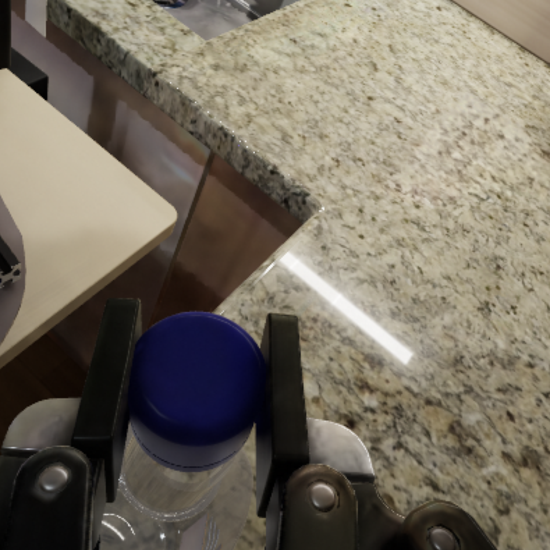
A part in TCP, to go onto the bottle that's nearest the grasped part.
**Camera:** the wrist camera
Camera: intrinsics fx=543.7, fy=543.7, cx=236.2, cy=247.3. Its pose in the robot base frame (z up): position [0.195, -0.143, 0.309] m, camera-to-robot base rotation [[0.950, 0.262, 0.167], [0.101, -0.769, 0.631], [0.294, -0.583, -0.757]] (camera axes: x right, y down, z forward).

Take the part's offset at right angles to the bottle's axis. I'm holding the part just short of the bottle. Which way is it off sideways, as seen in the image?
Left.
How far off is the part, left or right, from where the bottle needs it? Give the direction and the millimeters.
1.2 mm left
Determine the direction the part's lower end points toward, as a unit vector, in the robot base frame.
[0.18, 0.01, -0.98]
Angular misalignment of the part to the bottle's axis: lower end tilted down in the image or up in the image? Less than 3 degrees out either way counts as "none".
none
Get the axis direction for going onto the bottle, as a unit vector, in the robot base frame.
[0.00, 0.00, -1.00]
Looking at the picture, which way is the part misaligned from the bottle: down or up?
Up
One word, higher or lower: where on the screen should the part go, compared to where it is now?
lower
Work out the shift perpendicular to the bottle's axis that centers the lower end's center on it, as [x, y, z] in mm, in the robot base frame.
[1.7, -4.0, 0.0]
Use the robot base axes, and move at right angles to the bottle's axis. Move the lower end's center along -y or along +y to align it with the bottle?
-y
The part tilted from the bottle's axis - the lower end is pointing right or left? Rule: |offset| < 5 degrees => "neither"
Right
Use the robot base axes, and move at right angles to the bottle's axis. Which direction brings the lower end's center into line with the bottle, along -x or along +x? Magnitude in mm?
1.7 mm +x
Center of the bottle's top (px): (188, 436)
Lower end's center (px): (192, 407)
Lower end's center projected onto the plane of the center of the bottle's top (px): (184, 419)
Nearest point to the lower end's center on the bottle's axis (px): (196, 425)
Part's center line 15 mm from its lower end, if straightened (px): (208, 383)
